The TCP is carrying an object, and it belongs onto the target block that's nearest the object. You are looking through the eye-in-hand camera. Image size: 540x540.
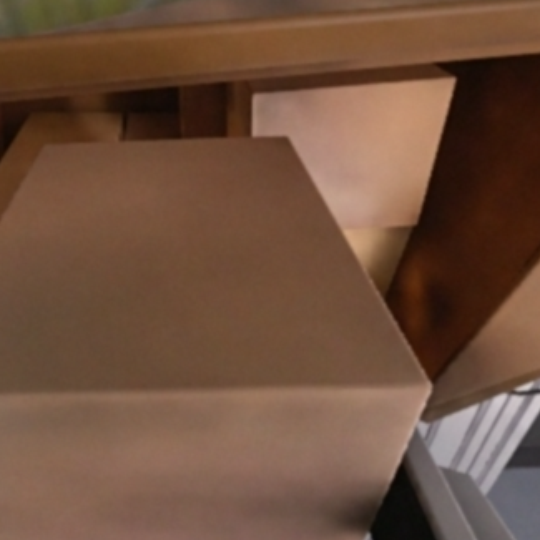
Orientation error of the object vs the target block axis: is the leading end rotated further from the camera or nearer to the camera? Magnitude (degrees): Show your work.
Leading end at (170, 231)
50 mm back along its center line: (178, 452)
If it were straight, that would be at (178, 453)
The difference has a component of 0.9 px nearer to the camera
At about 3.3 px/mm, that's 0.9 / 3.3 = 0.3 mm
Its rear end leans asin(0.3 / 50) = 0° that way
Final answer: 0 degrees
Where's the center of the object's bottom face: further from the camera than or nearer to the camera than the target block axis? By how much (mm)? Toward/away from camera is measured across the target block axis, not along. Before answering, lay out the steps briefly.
Leading end at (170, 231), target block at (206, 103)
Gap along the axis ≈ 86.6 mm
Pushed straight on, it lands at (165, 98)
Its miss has a component of 11.1 px nearer to the camera
Scale that way ≈ 2.01 px/mm
Offset = 11.1 / 2.01 = 5.5 mm
Final answer: nearer, 5.5 mm
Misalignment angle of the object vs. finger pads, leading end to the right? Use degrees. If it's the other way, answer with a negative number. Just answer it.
-1
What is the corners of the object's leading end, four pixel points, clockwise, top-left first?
(42, 143), (292, 133), (270, 300), (75, 306)
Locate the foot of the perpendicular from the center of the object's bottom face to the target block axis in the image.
(239, 238)
